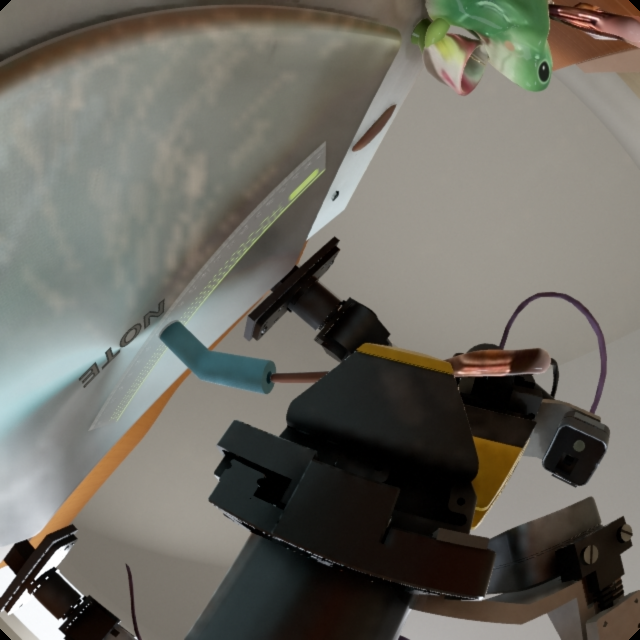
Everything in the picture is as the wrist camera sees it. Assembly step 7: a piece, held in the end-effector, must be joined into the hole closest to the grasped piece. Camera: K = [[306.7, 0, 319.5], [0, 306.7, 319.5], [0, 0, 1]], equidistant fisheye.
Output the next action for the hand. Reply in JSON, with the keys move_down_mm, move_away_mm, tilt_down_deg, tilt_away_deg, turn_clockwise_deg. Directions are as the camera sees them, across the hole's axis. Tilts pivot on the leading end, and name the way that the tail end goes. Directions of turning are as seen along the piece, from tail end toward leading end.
{"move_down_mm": -0.1, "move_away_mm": 1.9, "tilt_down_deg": 9, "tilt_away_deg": -11, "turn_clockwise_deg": 0}
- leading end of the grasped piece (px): [270, 377]
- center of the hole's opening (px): [269, 377]
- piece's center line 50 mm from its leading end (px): [376, 376]
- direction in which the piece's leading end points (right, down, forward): [-1.00, 0.02, 0.05]
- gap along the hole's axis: 1.3 mm
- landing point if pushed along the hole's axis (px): [267, 377]
